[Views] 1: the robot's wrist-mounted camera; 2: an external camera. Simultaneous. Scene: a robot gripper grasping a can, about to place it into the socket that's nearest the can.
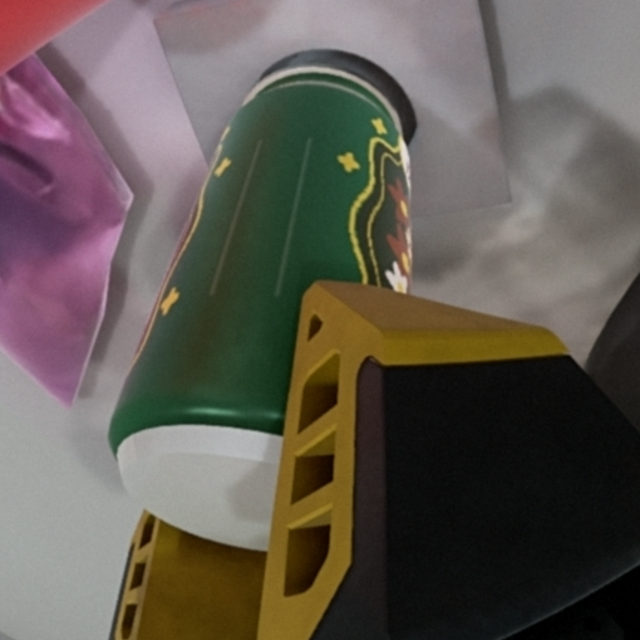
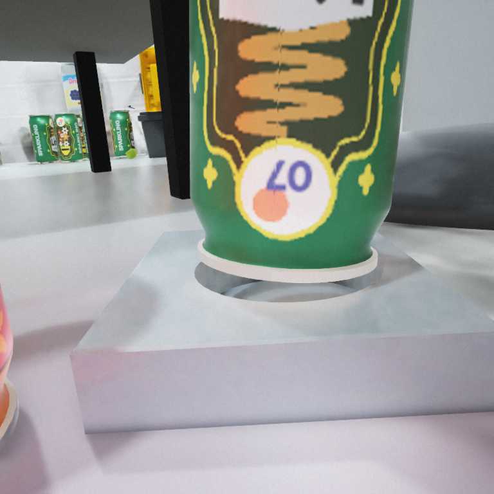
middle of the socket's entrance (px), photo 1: (329, 131)
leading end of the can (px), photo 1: (319, 136)
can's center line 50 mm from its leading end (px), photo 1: (298, 246)
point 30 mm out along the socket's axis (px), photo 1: (312, 182)
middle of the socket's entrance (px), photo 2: (286, 264)
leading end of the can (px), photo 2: (285, 255)
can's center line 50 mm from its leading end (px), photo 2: (294, 77)
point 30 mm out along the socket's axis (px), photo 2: (283, 166)
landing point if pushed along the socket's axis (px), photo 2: (285, 267)
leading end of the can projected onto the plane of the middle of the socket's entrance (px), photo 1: (321, 130)
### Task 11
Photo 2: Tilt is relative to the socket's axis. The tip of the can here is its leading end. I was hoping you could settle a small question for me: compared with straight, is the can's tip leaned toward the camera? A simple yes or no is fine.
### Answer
Yes
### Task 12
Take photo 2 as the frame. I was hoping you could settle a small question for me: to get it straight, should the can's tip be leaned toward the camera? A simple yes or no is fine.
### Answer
No
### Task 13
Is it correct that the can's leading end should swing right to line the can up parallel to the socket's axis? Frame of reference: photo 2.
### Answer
yes
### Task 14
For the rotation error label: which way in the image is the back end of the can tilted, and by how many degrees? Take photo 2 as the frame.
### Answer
Right, 5°
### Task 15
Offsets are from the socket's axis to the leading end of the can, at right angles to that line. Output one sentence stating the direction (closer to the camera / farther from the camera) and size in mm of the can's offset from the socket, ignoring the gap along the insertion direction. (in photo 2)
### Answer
The can is 3 mm closer to the camera.
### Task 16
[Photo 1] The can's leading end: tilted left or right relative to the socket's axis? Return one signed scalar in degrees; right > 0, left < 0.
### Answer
-5
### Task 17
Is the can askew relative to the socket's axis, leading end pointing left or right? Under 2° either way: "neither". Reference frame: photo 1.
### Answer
left
